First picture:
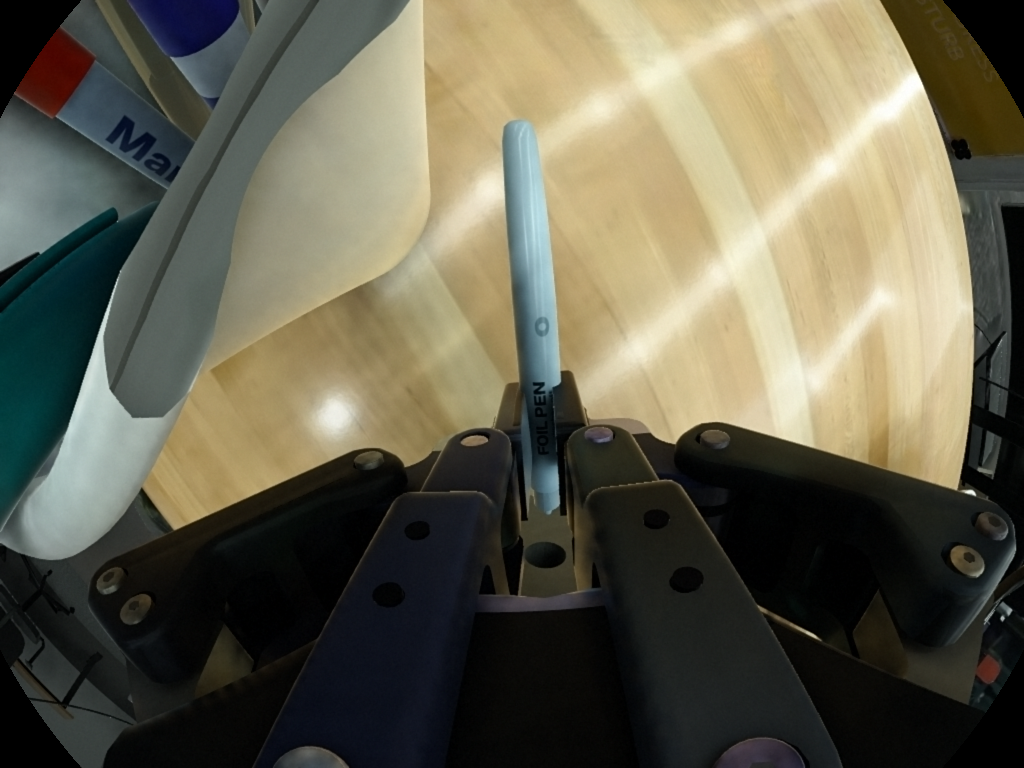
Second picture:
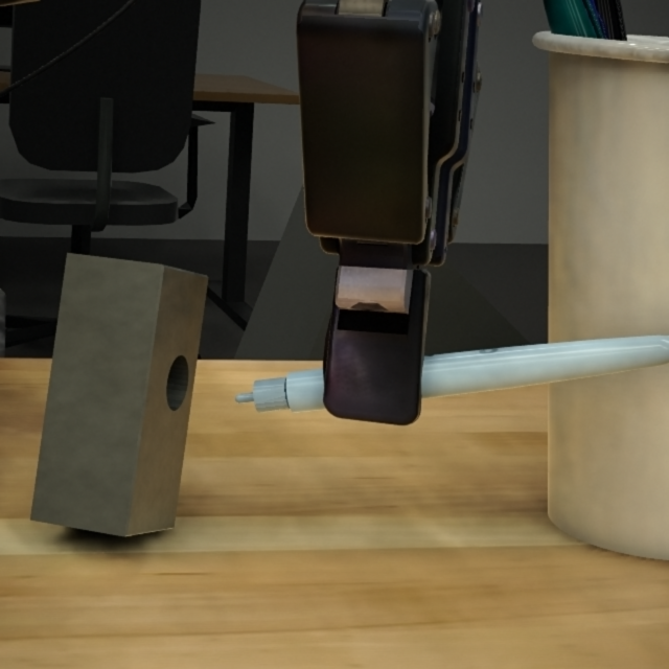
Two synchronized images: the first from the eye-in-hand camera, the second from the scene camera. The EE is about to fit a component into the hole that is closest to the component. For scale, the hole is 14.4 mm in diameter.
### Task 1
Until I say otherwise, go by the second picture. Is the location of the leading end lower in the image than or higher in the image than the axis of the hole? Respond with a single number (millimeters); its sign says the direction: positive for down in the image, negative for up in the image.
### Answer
2.0
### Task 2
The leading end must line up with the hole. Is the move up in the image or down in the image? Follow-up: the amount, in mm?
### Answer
Up, 2.0 mm
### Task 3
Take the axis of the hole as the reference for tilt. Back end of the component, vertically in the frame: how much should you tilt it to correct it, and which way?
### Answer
14.3°, down
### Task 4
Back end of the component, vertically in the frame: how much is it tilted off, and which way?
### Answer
14.3°, up
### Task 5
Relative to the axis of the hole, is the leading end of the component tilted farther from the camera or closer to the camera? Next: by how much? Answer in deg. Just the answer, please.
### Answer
Closer, 3.6°
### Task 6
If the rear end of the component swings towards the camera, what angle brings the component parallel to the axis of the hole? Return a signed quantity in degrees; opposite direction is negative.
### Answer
3.6
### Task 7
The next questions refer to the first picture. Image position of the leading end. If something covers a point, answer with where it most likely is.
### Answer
(548, 513)
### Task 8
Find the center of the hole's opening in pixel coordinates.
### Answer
(545, 554)
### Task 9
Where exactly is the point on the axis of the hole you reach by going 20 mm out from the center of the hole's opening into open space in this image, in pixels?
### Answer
(548, 506)
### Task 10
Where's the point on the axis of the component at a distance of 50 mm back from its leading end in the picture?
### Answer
(539, 378)
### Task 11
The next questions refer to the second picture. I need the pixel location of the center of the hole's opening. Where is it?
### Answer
(177, 383)
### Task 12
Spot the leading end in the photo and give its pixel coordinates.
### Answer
(235, 399)
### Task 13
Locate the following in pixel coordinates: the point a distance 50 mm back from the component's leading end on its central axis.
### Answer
(428, 377)
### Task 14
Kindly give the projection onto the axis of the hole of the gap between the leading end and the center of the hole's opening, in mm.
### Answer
16.1 mm
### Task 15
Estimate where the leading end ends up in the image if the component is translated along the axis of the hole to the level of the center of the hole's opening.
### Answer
(176, 390)
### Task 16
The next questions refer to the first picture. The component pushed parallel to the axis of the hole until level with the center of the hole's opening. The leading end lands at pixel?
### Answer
(545, 550)
